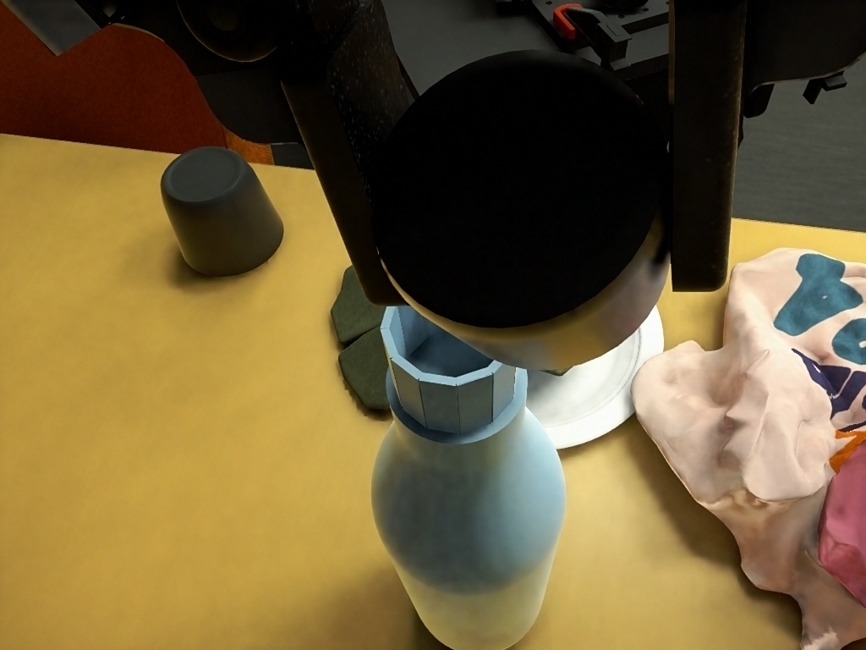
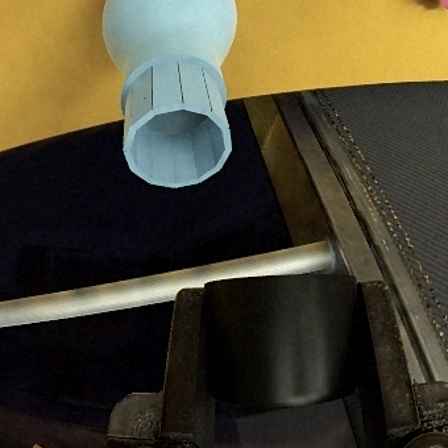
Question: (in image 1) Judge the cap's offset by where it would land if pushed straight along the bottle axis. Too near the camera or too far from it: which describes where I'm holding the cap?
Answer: Too near the camera.
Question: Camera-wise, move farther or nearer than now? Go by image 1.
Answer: Farther
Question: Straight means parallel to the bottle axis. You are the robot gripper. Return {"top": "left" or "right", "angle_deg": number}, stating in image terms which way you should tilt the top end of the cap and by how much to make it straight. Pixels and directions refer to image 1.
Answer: {"top": "right", "angle_deg": 14}
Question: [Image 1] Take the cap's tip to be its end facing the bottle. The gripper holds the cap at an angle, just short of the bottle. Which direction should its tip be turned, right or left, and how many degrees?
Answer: Left, 14 degrees
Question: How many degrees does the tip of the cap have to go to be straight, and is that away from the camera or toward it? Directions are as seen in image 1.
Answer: 22°, toward the camera
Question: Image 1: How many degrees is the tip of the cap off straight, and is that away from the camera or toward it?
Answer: 22°, away from the camera
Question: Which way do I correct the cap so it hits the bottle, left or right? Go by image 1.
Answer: left
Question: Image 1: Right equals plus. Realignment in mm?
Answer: -17.3 mm
